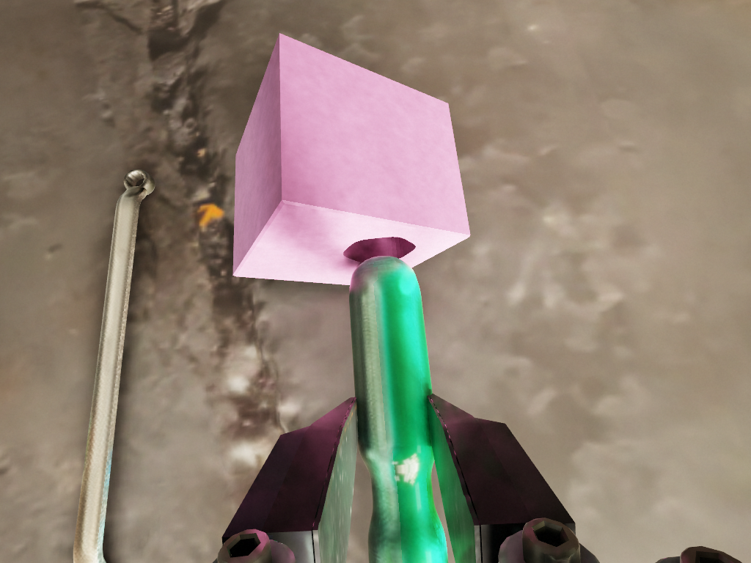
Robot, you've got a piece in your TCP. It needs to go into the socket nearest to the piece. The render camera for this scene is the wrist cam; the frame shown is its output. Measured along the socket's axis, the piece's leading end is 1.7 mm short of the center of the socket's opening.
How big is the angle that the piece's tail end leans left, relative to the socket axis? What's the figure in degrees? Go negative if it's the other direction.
0
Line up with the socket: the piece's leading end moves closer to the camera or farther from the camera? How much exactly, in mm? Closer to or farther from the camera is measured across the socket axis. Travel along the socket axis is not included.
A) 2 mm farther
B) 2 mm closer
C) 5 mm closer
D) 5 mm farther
B
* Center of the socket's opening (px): (379, 250)
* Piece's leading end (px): (380, 258)
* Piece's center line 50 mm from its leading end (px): (396, 432)
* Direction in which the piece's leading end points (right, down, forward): [-0.08, -0.96, 0.27]
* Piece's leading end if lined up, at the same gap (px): (379, 255)
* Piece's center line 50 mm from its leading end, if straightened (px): (397, 432)
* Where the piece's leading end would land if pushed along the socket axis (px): (380, 253)
